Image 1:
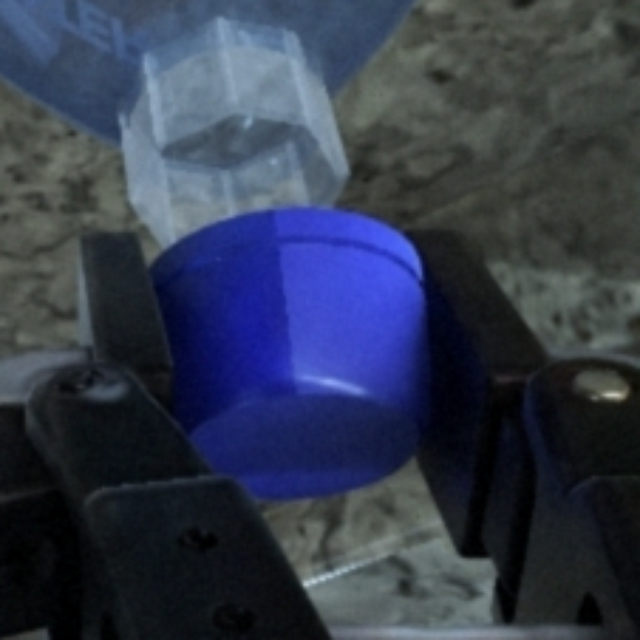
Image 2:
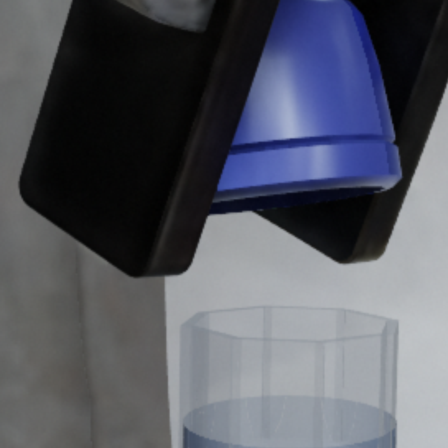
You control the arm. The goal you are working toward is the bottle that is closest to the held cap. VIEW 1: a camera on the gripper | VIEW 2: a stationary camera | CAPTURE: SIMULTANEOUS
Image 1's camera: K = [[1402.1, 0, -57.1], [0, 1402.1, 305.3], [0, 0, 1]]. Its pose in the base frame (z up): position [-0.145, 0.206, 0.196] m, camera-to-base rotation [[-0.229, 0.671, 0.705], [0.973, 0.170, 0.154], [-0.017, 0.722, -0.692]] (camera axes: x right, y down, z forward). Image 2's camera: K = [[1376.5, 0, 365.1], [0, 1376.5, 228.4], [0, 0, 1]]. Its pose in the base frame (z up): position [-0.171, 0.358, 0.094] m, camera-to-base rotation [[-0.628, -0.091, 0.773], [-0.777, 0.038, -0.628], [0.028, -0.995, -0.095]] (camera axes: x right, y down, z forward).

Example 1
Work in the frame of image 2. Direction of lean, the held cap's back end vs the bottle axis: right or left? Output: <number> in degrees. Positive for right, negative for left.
-8.2
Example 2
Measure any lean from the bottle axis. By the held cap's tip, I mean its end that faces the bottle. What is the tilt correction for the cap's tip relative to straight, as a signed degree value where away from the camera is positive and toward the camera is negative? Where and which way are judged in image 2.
+7.6°
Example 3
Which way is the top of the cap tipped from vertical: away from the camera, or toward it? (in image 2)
away
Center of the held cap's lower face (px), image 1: (276, 282)
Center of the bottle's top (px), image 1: (238, 188)
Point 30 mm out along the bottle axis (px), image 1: (275, 376)
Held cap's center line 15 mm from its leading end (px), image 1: (290, 397)
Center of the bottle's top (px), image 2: (292, 322)
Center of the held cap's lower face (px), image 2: (267, 202)
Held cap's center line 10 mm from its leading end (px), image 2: (256, 116)
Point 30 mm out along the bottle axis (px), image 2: (299, 64)
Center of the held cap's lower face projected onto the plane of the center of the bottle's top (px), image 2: (264, 323)
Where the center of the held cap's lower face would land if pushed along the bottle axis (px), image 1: (259, 200)
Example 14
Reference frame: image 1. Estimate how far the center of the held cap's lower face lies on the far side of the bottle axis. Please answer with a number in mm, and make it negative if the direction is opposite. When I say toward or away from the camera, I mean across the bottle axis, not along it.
2.7
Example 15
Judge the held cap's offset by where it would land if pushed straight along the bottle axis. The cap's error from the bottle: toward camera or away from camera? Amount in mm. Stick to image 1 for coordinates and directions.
Away from camera, 2.7 mm.
